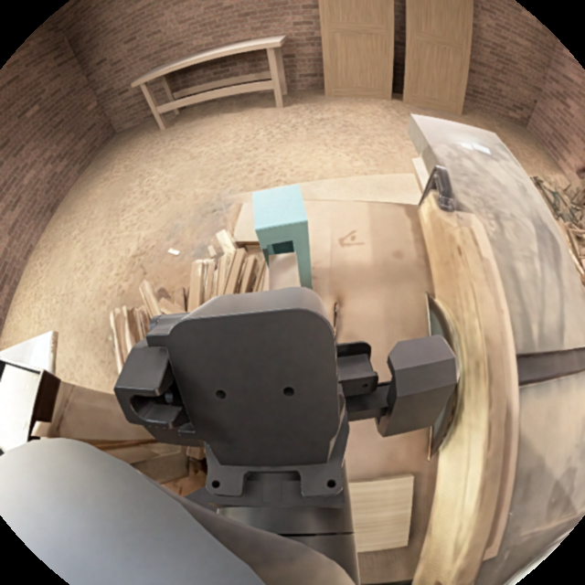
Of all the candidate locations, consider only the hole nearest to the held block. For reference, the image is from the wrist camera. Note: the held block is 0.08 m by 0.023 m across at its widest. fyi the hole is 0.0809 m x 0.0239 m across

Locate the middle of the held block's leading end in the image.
x=288, y=282

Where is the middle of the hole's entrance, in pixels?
x=285, y=266

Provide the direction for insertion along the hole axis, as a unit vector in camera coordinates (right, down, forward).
[-0.14, -0.88, 0.45]

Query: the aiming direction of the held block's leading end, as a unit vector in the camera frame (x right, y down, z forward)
[-0.06, -0.81, 0.58]

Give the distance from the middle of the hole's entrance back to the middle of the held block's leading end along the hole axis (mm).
22 mm

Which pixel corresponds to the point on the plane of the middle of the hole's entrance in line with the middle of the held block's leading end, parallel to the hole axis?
x=285, y=263

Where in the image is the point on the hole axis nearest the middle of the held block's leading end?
x=287, y=284

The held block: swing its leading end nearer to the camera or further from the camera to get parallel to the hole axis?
nearer

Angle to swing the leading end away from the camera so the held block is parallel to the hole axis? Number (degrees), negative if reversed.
-9

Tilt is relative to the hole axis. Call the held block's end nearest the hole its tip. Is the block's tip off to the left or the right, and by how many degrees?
The right, 4°

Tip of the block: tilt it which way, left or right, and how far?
4° to the left
